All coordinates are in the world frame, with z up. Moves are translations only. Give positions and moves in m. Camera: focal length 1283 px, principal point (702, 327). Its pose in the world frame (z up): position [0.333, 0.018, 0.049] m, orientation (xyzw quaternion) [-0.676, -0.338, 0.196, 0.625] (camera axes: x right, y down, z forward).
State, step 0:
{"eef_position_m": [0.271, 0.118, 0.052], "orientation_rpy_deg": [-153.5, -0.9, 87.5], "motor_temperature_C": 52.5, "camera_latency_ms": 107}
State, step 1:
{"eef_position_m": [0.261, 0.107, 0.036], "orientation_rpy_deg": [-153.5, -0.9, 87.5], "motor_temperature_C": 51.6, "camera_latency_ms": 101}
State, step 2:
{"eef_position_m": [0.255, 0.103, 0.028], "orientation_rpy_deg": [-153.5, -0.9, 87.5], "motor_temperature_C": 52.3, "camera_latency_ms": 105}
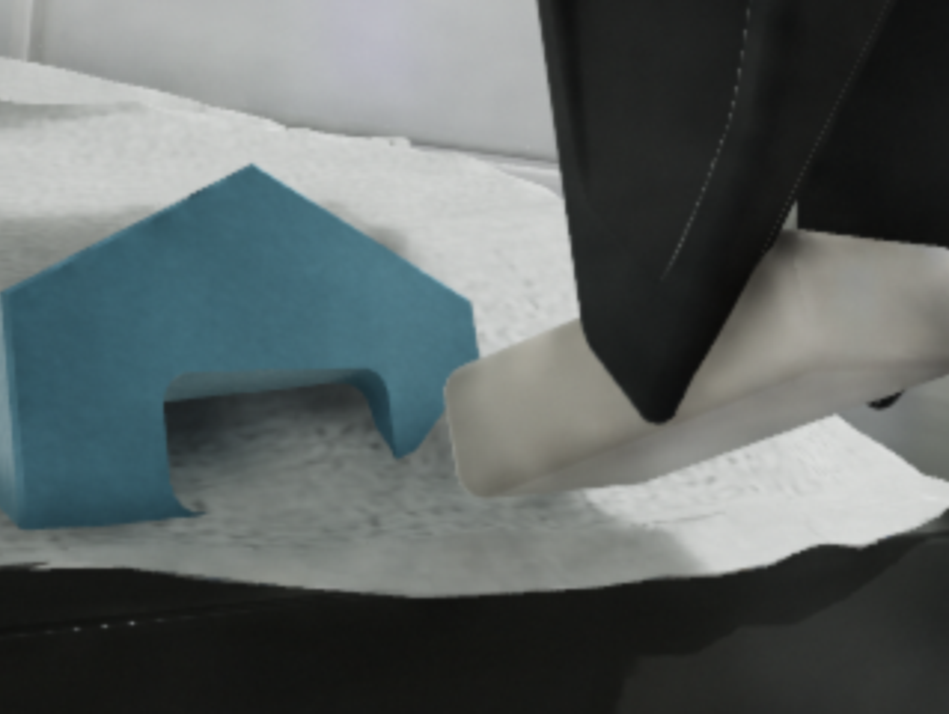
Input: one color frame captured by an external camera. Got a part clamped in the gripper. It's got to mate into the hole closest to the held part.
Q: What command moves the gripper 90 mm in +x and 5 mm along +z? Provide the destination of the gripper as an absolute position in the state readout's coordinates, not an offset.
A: [0.345, 0.103, 0.033]
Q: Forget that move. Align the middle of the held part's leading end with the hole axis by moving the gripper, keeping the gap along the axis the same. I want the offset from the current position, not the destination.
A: [-0.003, -0.012, 0.005]
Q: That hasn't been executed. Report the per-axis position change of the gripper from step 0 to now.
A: [-0.016, -0.015, -0.024]
